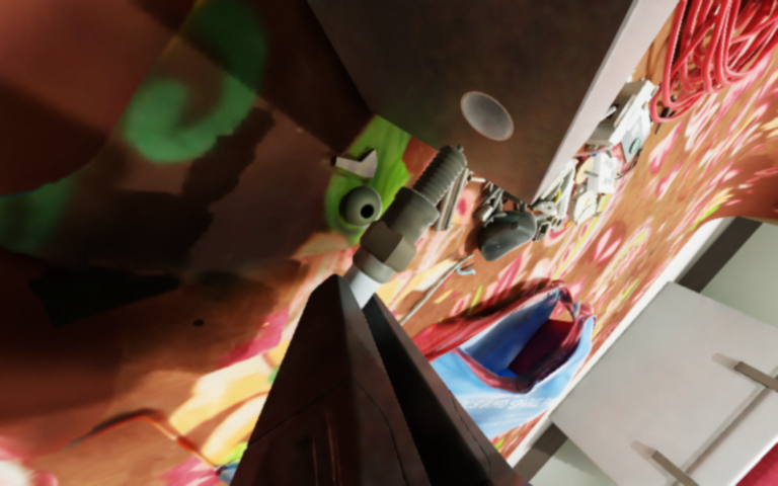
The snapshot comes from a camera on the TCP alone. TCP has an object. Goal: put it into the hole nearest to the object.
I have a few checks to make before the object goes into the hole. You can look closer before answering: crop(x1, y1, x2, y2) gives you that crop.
crop(320, 70, 600, 350)
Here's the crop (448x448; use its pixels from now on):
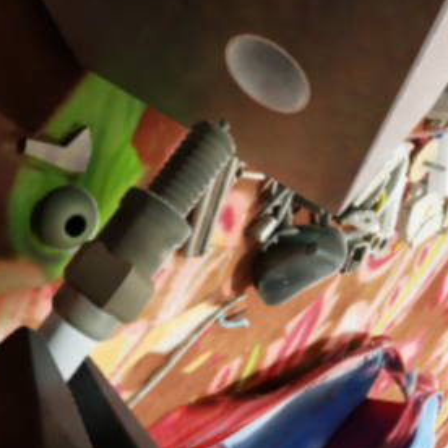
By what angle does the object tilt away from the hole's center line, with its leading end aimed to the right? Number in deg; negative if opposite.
-3
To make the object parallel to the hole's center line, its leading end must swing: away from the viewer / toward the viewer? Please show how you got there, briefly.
If it were straight, the object would be seen about 67° from end-on
It's seen about 65° from end-on
Its tail end leans 67 - 65 = 2° toward the viewer, so its leading end points away from the viewer
Answer: toward
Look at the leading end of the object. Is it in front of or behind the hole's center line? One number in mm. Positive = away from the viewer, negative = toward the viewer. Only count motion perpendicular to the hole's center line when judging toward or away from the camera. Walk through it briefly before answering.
Leading end at (225, 122), hole at (265, 76)
Gap along the axis ≈ 7.9 mm
Pushed straight in, it lands at (253, 88)
Its miss has a component of 17.0 px away from the viewer
Scale that way ≈ 3.1 px/mm
Offset = 17.0 / 3.1 = 5.5 mm
Answer: 5.5
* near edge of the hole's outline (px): (284, 53)
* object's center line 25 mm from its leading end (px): (145, 231)
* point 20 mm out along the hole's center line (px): (189, 167)
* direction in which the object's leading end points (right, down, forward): [0.59, -0.81, 0.01]
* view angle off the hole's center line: 61°
